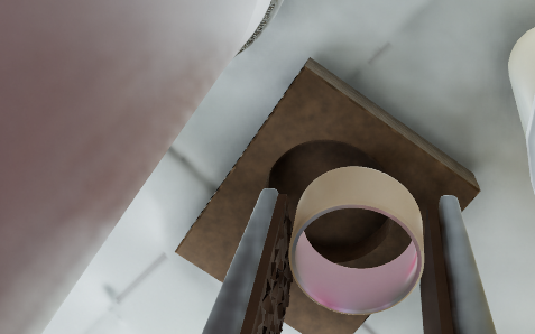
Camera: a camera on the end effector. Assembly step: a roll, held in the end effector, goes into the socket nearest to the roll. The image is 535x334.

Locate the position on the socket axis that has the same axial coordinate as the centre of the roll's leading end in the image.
(325,225)
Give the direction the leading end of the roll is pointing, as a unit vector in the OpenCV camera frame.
[0.09, -0.44, 0.89]
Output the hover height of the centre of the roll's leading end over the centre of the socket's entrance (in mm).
14 mm
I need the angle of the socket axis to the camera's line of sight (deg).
24°
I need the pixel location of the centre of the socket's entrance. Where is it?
(329,203)
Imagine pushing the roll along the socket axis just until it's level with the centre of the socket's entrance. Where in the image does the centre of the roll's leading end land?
(360,199)
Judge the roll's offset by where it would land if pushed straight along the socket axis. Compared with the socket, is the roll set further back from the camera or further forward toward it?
Further forward
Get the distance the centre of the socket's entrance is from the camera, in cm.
16.5 cm
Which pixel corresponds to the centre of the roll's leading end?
(359,221)
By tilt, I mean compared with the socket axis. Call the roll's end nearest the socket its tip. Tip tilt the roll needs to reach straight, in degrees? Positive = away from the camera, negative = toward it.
+7°
